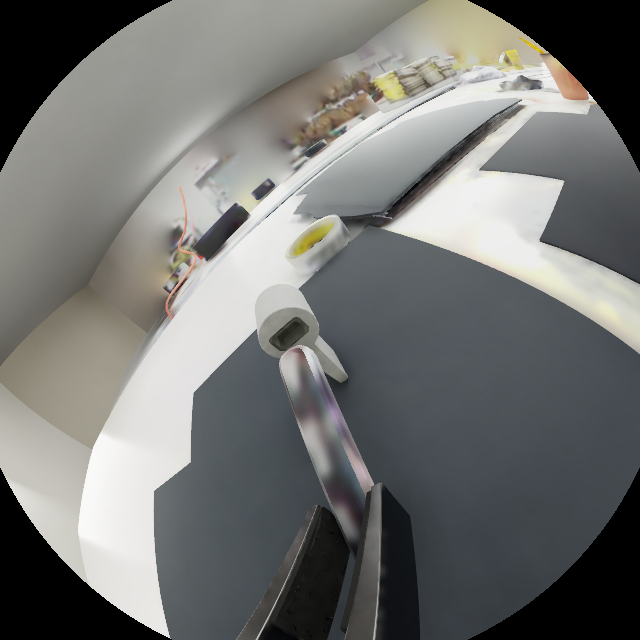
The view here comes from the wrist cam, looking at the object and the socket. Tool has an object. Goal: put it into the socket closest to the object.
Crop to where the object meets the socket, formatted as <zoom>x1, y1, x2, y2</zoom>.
<zoom>190, 240, 430, 480</zoom>
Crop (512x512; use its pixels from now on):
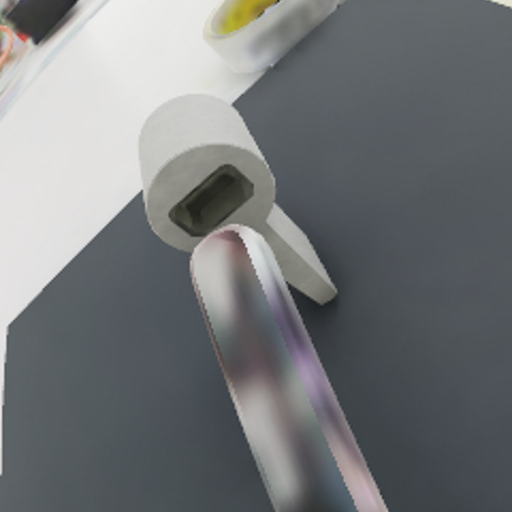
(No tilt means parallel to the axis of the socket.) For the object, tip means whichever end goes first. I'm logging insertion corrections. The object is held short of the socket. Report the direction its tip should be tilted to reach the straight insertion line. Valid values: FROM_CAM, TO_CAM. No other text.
FROM_CAM
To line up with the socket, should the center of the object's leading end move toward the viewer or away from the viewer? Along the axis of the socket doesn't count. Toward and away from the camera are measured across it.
away
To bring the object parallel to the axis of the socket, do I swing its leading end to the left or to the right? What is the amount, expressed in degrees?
1° right
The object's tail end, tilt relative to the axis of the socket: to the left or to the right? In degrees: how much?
1° right
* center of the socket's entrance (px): (212, 202)
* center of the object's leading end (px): (221, 237)
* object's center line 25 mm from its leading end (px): (257, 332)
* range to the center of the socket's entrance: 14.4 cm
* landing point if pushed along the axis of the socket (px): (202, 182)
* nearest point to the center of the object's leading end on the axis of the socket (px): (231, 258)
